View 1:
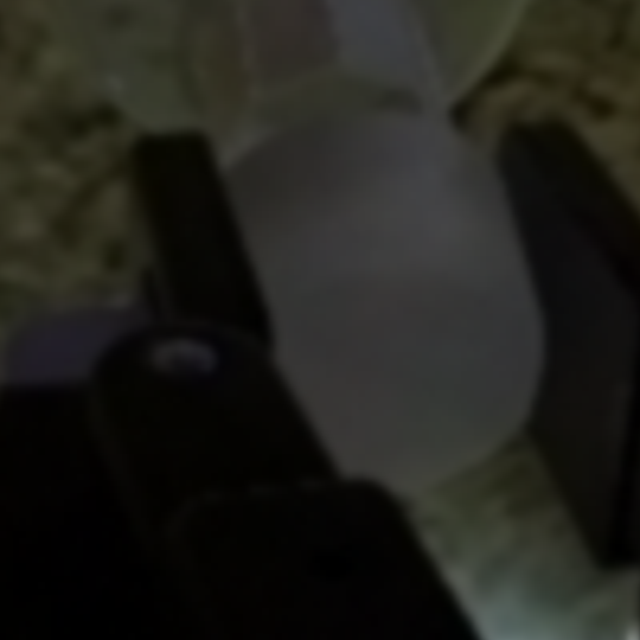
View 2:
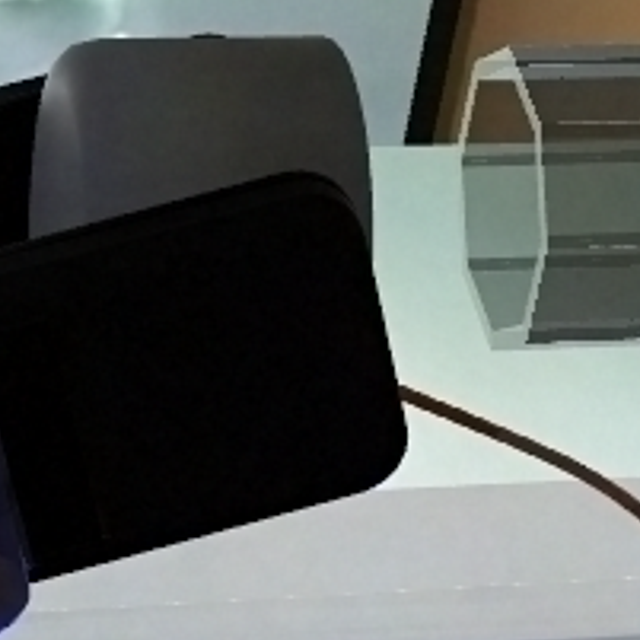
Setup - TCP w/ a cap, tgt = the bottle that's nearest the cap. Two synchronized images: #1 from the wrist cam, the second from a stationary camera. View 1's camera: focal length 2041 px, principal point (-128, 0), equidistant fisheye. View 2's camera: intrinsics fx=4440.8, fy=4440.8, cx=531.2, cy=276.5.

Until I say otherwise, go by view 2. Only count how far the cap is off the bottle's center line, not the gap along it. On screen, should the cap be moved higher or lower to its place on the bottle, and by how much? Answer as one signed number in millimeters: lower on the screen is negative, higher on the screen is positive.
+2.0 mm
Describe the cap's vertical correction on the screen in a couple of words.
Move it up
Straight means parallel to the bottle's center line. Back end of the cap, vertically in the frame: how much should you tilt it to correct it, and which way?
2°, down
